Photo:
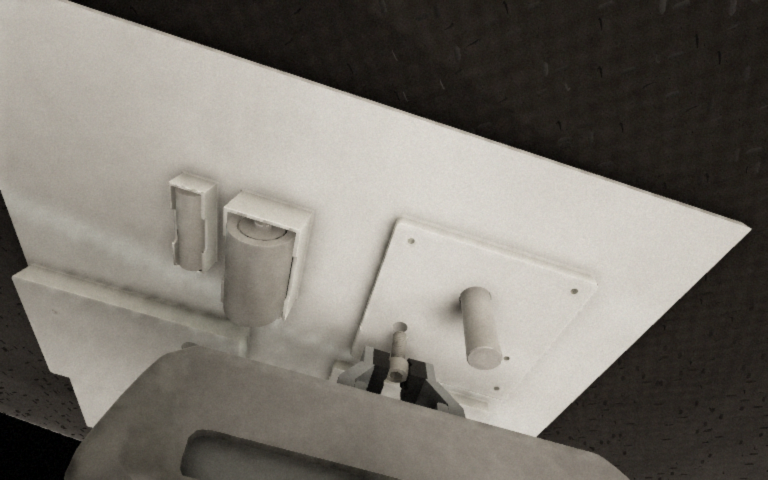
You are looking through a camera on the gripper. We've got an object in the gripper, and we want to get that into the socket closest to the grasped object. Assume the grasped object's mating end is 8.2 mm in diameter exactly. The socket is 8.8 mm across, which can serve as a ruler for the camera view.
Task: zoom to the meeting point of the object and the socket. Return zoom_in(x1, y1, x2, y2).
zoom_in(360, 300, 460, 400)
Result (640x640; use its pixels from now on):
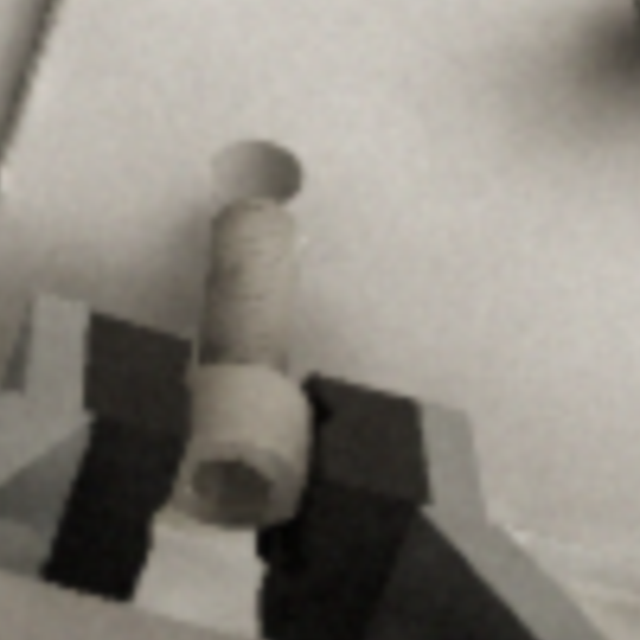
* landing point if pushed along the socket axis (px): (258,204)
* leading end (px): (256,227)
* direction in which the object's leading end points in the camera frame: [0.11, -0.55, 0.83]
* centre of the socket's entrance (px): (256,175)
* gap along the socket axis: 2.9 mm
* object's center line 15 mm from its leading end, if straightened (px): (243,353)
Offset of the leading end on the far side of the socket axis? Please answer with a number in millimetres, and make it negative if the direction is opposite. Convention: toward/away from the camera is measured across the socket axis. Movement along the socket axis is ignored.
+3.9
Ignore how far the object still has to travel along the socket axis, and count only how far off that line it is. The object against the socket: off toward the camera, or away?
away
